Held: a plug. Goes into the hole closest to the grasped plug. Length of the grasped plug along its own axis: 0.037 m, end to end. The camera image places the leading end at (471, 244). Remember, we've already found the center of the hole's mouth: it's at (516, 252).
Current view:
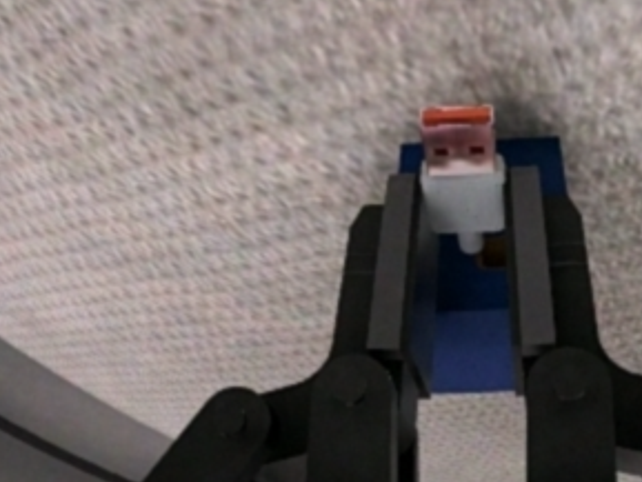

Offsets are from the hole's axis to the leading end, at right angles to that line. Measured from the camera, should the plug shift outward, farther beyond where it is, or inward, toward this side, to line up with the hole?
Outward
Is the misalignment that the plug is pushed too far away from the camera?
No
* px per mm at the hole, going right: 4.6
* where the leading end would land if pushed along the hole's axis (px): (473, 261)
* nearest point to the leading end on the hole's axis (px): (516, 234)
